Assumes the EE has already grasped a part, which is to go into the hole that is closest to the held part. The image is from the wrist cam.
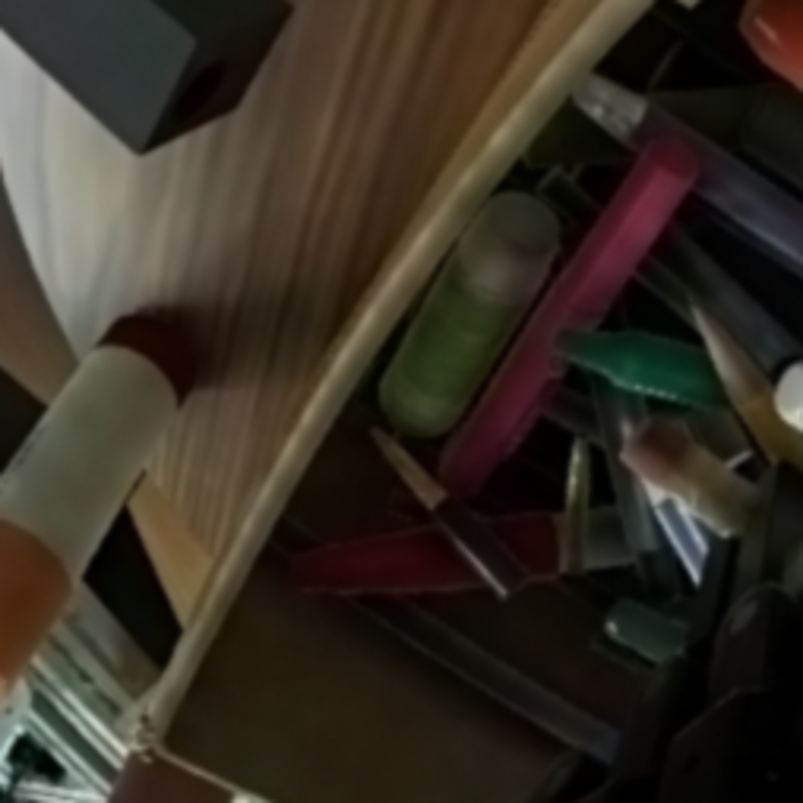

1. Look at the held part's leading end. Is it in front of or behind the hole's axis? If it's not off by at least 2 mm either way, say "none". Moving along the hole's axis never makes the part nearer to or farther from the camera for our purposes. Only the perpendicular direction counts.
behind
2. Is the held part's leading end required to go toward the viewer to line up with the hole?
yes
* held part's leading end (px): [636, 434]
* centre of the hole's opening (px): [198, 92]
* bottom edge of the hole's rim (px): [175, 121]
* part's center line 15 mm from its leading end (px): [711, 491]
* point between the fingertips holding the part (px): [797, 525]
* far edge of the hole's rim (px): [207, 100]
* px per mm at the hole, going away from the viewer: 2.2
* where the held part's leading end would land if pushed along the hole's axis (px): [214, 92]
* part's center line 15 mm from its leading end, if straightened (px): [712, 492]
